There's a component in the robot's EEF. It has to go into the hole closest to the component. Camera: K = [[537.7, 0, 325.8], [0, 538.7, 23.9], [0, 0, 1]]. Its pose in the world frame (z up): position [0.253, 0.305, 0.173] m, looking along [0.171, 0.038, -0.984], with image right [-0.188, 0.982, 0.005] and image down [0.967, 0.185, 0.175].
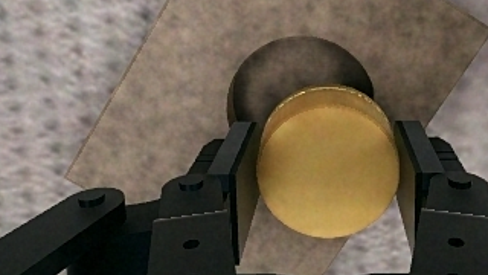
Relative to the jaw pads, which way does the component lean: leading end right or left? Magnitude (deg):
left, 1°
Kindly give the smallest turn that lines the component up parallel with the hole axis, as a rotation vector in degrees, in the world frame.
[1, -1, 0]
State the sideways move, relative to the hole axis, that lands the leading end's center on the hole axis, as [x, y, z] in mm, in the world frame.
[-9.2, -9.7, 0.0]
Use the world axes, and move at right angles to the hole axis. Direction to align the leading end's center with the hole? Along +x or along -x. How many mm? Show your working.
Move right ≈ -8.3 mm, along [-0.14, 0.99, 0.00]
Move farther from the camera ≈ -10.5 mm, along [0.99, 0.14, 0.00]
x: -8.3 × -0.14 + -10.5 × 0.99 = -9.2 mm
Answer: -x, 9.2 mm
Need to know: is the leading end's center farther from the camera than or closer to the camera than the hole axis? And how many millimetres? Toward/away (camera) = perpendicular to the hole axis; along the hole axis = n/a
farther, 10.5 mm
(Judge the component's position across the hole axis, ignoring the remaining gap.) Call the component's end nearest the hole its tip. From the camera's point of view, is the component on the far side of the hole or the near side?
The far side
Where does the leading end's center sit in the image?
(327, 147)
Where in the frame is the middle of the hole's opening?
(301, 109)
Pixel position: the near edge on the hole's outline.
(304, 35)
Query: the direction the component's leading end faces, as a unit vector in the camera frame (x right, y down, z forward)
[-0.01, -0.19, 0.98]
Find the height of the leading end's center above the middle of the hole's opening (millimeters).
2.8 mm
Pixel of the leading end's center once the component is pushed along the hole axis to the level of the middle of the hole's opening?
(327, 143)
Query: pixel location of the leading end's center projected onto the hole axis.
(301, 112)
